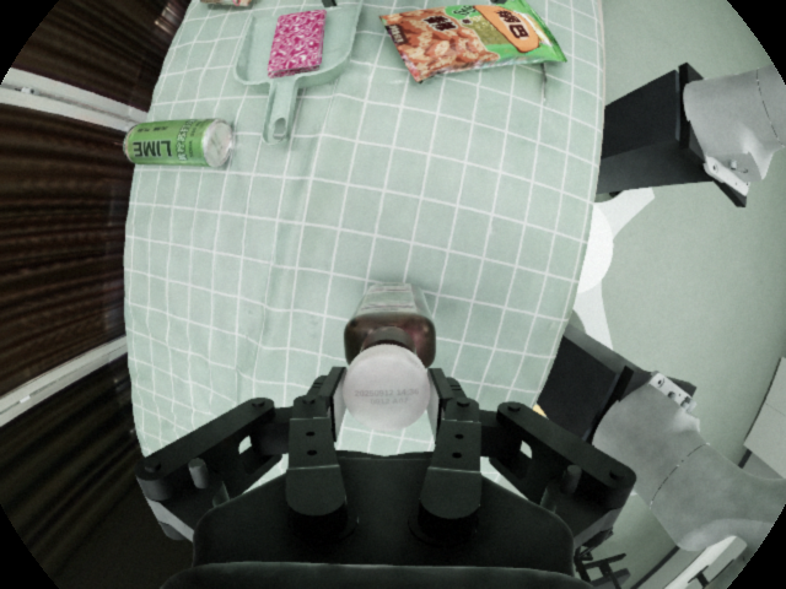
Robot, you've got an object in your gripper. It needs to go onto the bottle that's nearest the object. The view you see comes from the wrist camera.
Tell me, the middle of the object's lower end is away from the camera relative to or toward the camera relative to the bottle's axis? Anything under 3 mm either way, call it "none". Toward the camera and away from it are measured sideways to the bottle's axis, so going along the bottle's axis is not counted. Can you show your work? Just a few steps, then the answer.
Leading end at [386, 383], bottle at [387, 367]
Gap along the axis ≈ 17.4 mm
Pushed straight on, it lands at [388, 368]
Its miss has a component of 0.5 px away from the camera
Scale that way ≈ 1.6 px/mm
Offset = 0.5 / 1.6 = 0.3 mm
=> none
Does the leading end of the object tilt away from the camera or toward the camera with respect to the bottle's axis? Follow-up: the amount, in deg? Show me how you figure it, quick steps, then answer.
Leading end at [386, 383]
10 mm back along its center line: [386, 391]
If it were straight, that would be at [385, 392]
The difference has a component of 1.7 px toward the camera
At about 1.79 px/mm, that's 1.7 / 1.79 = 0.9 mm
Its rear end leans asin(0.9 / 10) = 5° that way, so its leading end points away from the camera
=> away, 5°
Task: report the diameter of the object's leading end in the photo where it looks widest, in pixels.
82 px
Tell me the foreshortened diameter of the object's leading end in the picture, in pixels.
74 px
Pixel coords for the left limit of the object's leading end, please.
[345, 379]
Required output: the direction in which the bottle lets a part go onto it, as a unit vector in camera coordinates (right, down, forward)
[0.02, -0.20, 0.98]
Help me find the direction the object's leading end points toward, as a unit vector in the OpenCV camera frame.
[-0.01, -0.11, 0.99]
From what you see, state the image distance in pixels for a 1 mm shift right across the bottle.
1.8
